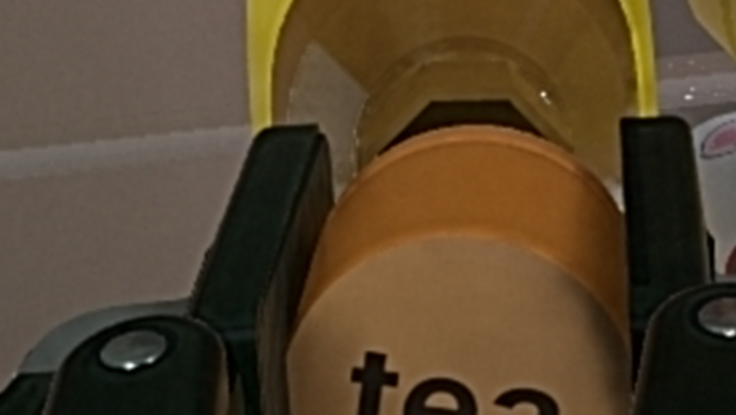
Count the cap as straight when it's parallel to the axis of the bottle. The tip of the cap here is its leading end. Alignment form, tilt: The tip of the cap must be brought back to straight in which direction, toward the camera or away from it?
The tip must be brought back 12° away from the camera.
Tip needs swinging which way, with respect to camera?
Away from the camera.
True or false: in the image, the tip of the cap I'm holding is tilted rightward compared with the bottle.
True
